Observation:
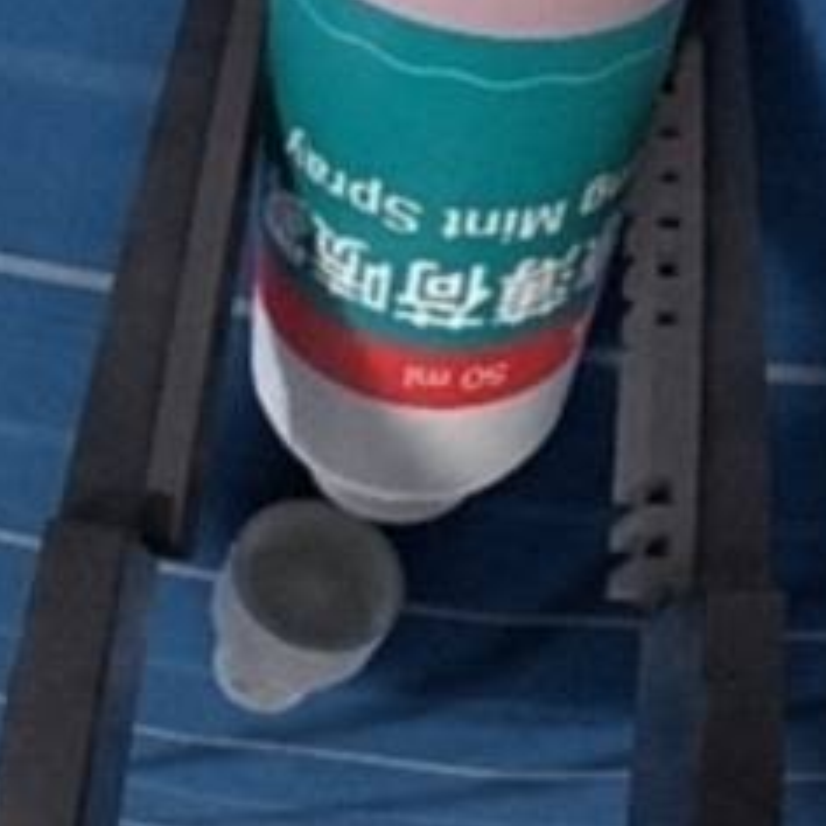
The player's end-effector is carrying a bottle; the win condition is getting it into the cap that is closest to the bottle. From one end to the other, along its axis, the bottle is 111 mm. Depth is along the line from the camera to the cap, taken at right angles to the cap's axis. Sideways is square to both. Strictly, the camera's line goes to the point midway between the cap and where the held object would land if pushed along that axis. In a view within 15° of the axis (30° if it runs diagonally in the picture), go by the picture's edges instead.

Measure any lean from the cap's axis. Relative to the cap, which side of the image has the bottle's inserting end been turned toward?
Right
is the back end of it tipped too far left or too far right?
left
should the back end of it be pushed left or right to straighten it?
right
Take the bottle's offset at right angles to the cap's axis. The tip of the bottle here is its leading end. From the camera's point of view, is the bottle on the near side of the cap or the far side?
The near side.
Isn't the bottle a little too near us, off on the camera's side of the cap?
Yes
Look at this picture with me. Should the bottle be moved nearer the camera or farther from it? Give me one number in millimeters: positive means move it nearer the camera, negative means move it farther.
-1.6 mm
